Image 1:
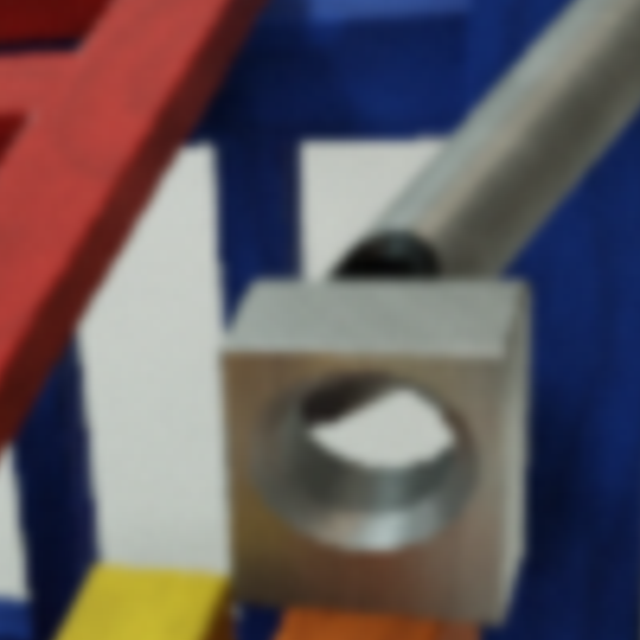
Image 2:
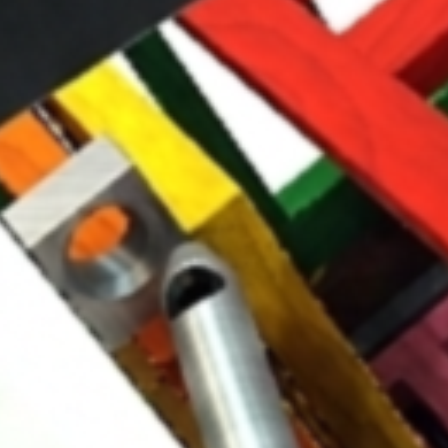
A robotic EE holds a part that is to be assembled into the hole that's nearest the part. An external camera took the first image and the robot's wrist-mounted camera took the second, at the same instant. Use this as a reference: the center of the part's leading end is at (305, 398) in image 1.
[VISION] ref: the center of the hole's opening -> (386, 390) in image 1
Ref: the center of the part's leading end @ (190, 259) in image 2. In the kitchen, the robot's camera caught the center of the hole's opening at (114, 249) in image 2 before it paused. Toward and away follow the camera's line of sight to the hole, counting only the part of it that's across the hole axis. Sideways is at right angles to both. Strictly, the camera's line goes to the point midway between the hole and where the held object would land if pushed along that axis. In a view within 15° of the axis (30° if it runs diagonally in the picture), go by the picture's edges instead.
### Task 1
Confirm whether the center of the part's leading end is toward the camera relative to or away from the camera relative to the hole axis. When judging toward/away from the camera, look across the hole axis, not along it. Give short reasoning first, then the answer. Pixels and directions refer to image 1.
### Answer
Image 1: leading end at (305, 398), hole at (386, 390)
Image 2: leading end at (190, 259), hole at (114, 249)
Let g be the gap along the axis, d the offset away from image 1's camera, and s the offset to the right in image 1
s ≈ -3.9 mm
In image 1 it looks -1.6 mm out along the axis: 0.53 g - 0.85 d - 0.02 s = -1.6
In image 2 it looks 5.8 mm out along the axis: 0.58 g + 0.79 d + 0.21 s = 5.8
Solving: g = 4.7 mm, d = 4.9 mm
So: away
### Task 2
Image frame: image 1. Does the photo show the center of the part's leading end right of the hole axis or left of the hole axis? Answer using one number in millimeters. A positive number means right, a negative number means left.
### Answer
-3.9
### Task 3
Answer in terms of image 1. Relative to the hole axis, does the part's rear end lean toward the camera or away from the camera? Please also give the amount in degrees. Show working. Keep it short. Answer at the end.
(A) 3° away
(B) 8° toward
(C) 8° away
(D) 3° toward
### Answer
Leading end at (305, 398)
50 mm back along its center line: (636, 18)
If it were straight, that would be at (447, 60)
The difference has a component of 92.2 px toward the camera
At about 13.64 px/mm, that's 92.2 / 13.64 = 6.8 mm
Its rear end leans asin(6.8 / 50) = 8° that way, so its leading end points away from the camera
So: B
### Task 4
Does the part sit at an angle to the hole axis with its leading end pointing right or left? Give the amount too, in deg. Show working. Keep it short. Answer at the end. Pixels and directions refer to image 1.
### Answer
Leading end at (305, 398)
50 mm back along its center line: (636, 18)
If it were straight, that would be at (447, 60)
The difference has a component of 160.3 px right
At about 15.25 px/mm, that's 160.3 / 15.25 = 10.5 mm
Its rear end leans asin(10.5 / 50) = 12° that way, so its leading end points left
So: 12° left
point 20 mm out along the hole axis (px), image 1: (446, 229)
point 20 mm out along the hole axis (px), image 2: (194, 341)
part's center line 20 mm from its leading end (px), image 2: (227, 373)
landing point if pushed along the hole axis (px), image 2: (171, 239)
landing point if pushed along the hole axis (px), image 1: (288, 439)
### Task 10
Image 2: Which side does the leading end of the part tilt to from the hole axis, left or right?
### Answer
right
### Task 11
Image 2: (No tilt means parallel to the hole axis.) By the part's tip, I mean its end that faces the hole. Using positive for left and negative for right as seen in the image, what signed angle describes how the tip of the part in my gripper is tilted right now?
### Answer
-14°
